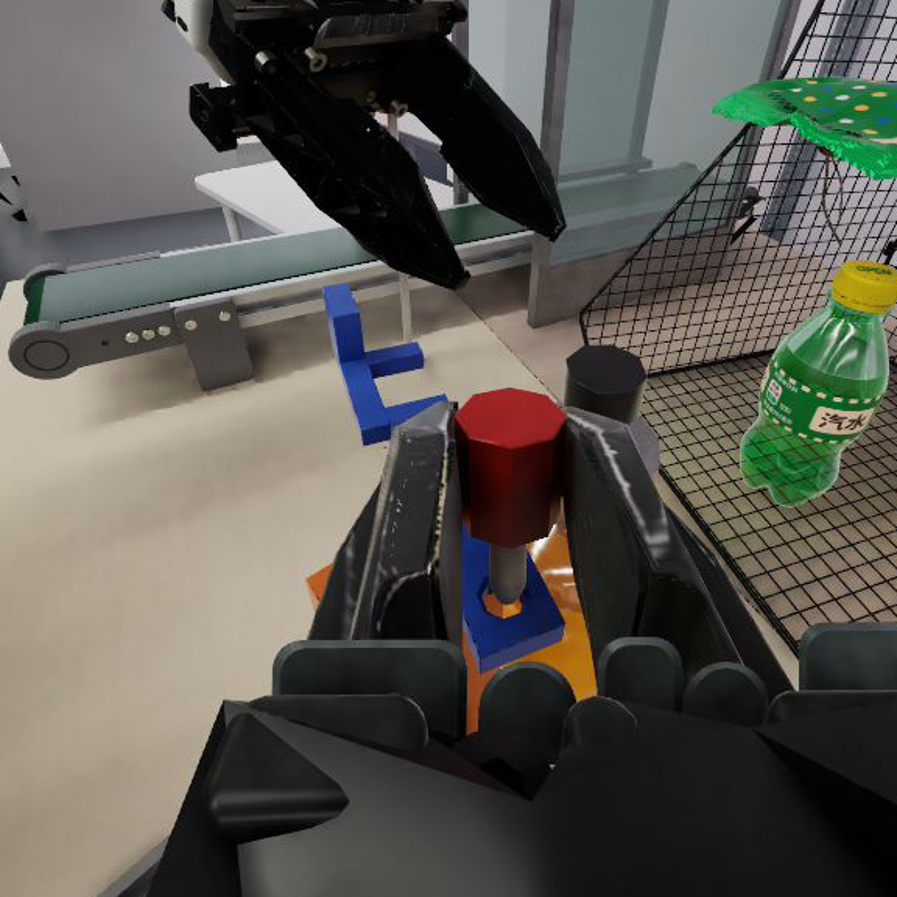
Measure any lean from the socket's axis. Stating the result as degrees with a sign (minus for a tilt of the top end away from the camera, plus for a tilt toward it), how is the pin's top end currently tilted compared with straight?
-9.1°
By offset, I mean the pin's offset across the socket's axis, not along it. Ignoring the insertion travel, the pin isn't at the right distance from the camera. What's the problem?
It's too close to the camera.
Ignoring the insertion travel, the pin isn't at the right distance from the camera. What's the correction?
Move it farther from the camera.
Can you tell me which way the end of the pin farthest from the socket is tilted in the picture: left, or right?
Left
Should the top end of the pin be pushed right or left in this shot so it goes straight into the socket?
Right.
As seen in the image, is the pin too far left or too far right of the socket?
Too far right
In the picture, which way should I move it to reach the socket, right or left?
left
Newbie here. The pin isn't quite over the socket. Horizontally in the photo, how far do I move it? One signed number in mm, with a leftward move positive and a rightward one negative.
+0.6 mm
